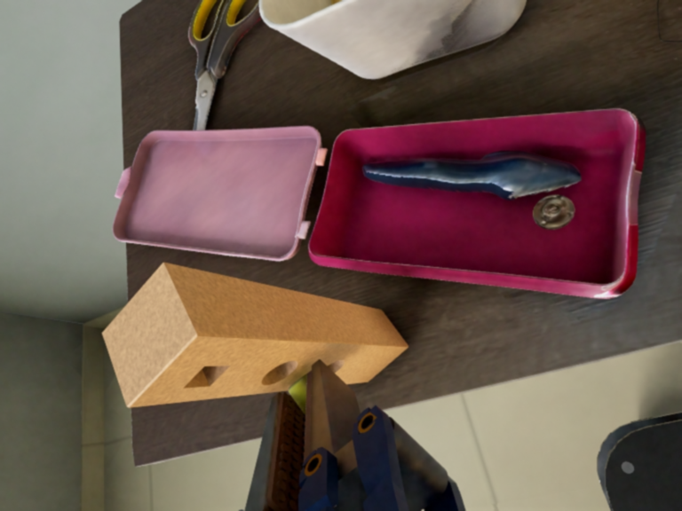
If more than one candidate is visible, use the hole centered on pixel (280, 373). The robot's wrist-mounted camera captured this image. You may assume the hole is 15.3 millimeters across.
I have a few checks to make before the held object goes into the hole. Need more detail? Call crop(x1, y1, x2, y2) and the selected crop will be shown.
crop(240, 320, 360, 440)
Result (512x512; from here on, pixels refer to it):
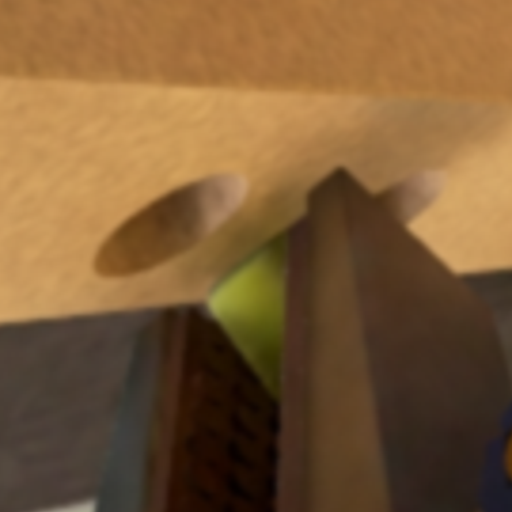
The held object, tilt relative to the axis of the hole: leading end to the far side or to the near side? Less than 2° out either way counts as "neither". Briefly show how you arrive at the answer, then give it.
If it were straight, the held object would be seen about 72° from end-on
It's seen about 86° from end-on
Its rear end leans 86 - 72 = 14° to the far side, so its leading end points to the near side
Final answer: Near side
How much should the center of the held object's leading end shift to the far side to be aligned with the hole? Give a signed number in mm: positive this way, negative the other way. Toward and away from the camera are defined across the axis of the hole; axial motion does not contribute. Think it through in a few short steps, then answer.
Leading end at [256, 253], hole at [171, 225]
Gap along the axis ≈ 2.3 mm
Pushed straight in, it lands at [245, 233]
Its miss has a component of 44.8 px to the far side
Scale that way ≈ 3.64 px/mm
Offset = 44.8 / 3.64 = 12.3 mm
Final answer: -12.3
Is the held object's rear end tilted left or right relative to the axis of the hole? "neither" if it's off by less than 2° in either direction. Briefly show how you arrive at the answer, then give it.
Leading end at [256, 253]
10 mm back along its center line: [319, 340]
If it were straight, that would be at [308, 344]
The difference has a component of 12.0 px right
At about 10.99 px/mm, that's 12.0 / 10.99 = 1.1 mm
Its rear end leans asin(1.1 / 10) = 6° that way, so its leading end points left
Final answer: Right
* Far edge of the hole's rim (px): [187, 250]
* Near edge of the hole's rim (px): [155, 199]
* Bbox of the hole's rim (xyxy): [92, 173, 247, 277]
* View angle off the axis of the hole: 70°
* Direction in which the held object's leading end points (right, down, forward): [-0.61, -0.76, 0.22]
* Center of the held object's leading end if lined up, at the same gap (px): [183, 247]
